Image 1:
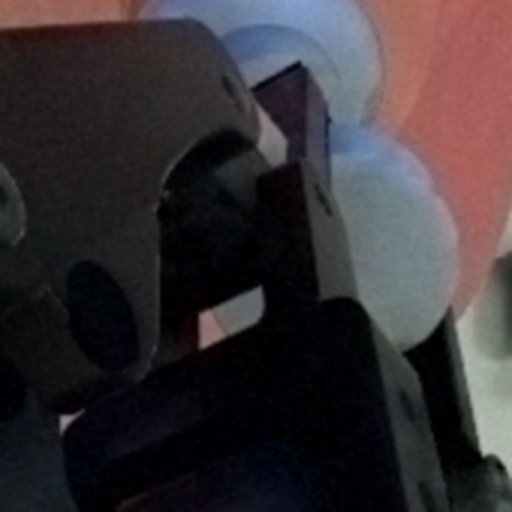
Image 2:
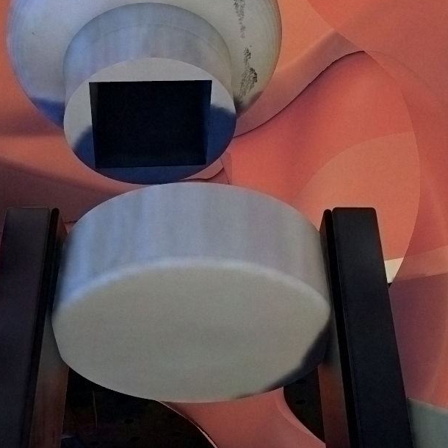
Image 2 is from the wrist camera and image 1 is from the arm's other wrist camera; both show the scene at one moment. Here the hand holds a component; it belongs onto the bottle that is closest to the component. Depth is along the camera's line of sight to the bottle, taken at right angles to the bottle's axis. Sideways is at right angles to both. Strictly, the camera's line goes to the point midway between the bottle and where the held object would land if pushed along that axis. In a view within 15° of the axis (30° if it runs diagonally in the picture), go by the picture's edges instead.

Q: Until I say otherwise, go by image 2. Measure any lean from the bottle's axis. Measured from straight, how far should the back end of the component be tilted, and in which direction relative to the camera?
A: 2°, toward the camera
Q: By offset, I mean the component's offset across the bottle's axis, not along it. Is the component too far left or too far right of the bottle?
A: right
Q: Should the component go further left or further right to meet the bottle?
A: left
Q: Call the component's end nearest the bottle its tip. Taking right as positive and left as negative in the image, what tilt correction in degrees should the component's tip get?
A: -5°
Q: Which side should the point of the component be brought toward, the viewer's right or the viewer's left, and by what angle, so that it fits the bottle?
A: The viewer's left, 5°
